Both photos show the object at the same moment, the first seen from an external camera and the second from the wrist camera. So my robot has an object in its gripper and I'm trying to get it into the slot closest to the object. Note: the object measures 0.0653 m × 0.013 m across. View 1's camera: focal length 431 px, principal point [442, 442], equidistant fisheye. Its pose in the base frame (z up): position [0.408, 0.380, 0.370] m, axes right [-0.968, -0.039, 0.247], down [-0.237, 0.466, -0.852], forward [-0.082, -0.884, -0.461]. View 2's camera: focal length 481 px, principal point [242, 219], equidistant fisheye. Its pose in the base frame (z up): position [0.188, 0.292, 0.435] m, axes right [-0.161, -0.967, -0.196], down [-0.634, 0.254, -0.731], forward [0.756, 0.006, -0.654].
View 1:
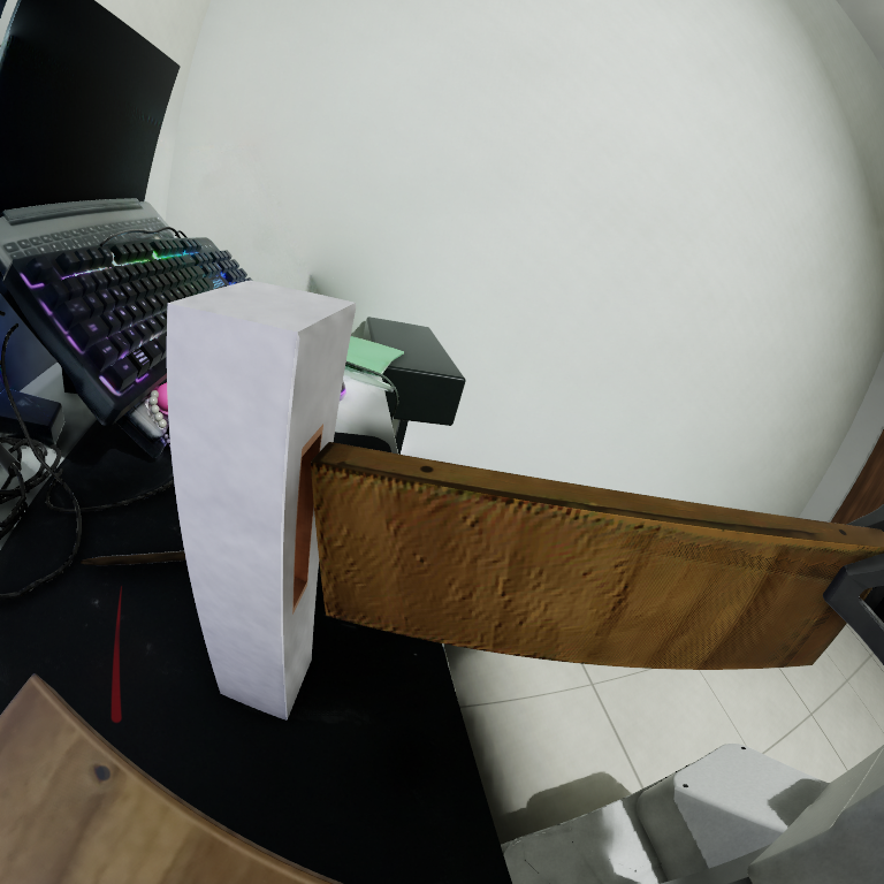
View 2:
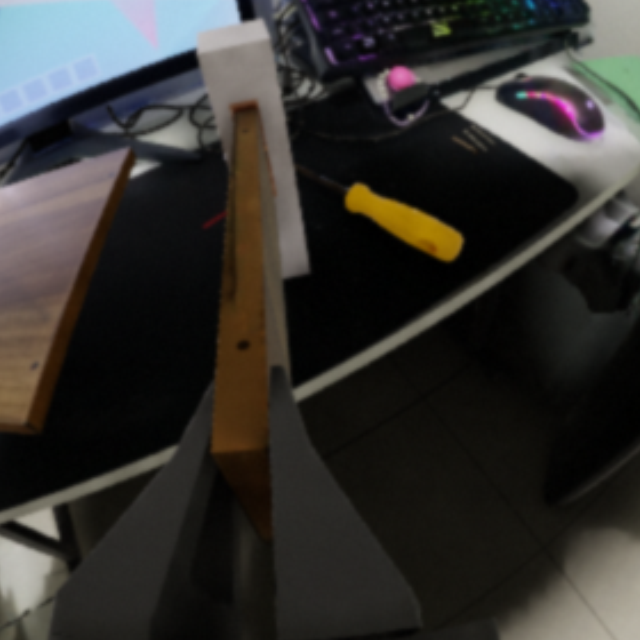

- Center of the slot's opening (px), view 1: [304, 531]
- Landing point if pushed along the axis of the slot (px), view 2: [254, 153]
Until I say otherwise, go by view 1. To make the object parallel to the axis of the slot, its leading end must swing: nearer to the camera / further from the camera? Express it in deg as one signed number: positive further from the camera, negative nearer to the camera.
-8.8
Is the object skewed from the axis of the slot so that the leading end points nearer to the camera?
No
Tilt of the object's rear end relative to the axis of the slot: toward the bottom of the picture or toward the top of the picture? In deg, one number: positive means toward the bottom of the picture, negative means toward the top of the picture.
-4.1
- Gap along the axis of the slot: 7.5 mm
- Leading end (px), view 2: [256, 160]
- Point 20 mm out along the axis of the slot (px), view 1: [361, 549]
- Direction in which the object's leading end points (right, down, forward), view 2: [0.01, -0.54, 0.84]
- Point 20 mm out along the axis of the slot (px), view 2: [258, 172]
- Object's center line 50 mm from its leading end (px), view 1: [477, 570]
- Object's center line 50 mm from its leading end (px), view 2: [257, 203]
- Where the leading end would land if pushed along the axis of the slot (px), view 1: [304, 531]
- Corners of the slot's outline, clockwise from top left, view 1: [321, 432], [307, 581], [293, 609], [301, 456]
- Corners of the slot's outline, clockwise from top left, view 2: [230, 109], [256, 103], [275, 193], [252, 197]
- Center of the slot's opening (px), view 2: [254, 153]
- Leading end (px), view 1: [325, 538]
